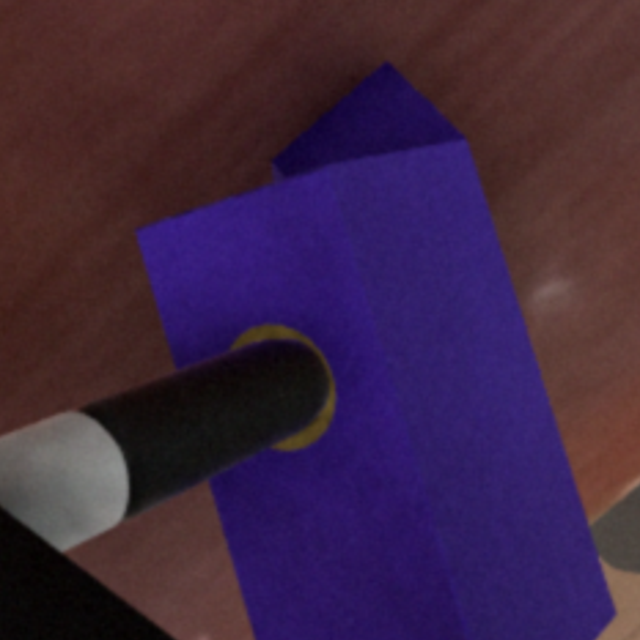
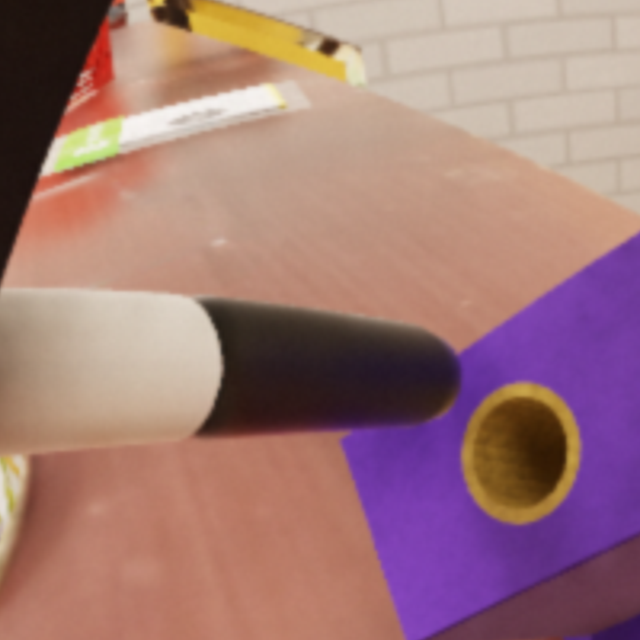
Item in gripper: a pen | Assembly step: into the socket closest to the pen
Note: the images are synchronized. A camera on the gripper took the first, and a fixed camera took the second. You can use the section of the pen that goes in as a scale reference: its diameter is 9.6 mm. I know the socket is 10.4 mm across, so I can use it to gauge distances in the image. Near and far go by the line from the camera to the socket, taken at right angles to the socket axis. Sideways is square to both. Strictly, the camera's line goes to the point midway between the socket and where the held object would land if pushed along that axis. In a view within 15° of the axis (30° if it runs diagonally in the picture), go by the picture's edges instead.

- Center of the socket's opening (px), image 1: [277, 387]
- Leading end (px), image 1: [301, 376]
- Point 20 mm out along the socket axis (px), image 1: [168, 435]
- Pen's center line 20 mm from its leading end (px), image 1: [160, 437]
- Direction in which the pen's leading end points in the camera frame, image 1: [0.69, -0.17, 0.70]
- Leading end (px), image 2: [431, 377]
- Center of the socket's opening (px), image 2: [518, 452]
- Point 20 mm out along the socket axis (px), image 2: [364, 425]
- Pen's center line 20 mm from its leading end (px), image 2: [270, 369]
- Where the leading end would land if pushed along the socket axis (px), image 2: [481, 389]
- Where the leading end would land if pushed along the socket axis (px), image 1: [336, 360]
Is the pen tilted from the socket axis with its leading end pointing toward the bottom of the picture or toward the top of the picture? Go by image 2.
Up
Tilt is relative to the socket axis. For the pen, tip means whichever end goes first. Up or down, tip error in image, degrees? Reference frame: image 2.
Up 6°
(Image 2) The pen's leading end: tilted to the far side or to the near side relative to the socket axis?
Far side
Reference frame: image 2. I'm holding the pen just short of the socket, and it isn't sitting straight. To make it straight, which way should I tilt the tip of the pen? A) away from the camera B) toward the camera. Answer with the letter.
B
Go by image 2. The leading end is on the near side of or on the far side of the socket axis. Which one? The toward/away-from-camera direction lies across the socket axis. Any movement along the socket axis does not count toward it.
Far side
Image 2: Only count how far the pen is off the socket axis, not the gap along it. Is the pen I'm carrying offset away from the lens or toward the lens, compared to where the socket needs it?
It's offset away from the lens.
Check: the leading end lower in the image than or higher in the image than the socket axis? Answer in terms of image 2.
Higher
